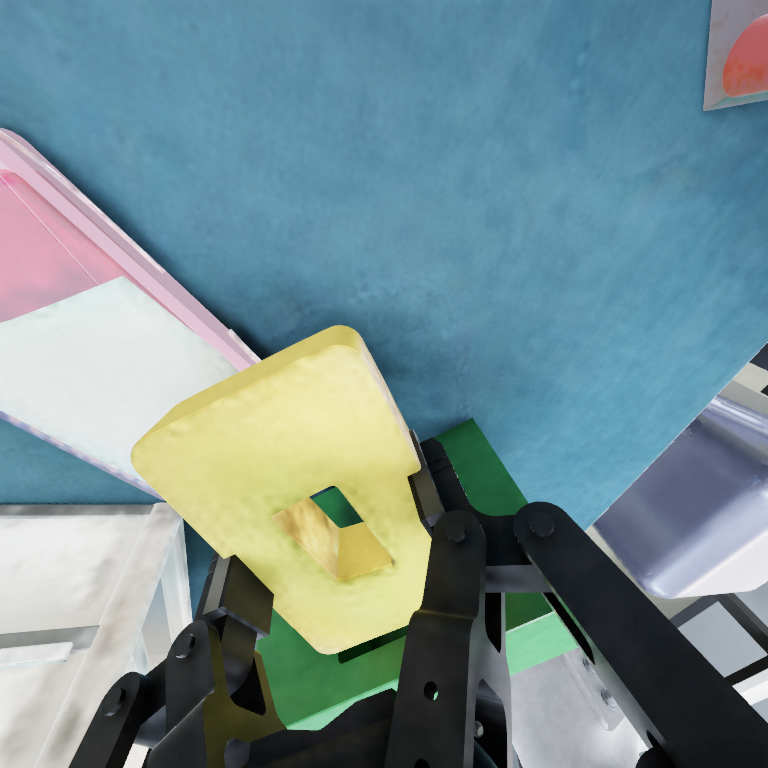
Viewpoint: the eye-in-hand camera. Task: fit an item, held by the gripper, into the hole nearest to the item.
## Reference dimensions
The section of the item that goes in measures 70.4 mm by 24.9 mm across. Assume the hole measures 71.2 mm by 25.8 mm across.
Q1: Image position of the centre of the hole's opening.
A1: (406, 598)
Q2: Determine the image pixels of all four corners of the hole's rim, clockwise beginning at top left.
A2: (334, 599), (467, 537), (493, 596), (338, 665)
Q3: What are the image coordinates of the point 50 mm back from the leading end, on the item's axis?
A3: (342, 517)
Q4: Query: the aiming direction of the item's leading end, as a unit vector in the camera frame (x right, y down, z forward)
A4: [0.45, 0.81, 0.39]
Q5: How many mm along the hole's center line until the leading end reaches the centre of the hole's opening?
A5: 10 mm
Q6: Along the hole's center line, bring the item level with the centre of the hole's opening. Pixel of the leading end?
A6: (410, 604)
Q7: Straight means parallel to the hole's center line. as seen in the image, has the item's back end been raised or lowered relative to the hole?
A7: it's been raised.
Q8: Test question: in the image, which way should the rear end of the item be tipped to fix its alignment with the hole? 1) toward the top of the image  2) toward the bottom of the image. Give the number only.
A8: 2
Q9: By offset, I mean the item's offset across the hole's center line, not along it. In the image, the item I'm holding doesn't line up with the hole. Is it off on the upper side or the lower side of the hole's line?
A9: lower
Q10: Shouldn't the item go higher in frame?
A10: Yes
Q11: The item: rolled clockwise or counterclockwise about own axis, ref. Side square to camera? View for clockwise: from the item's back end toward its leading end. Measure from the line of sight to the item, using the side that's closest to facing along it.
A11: clockwise
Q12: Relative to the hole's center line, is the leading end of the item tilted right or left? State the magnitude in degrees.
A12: right, 1 deg
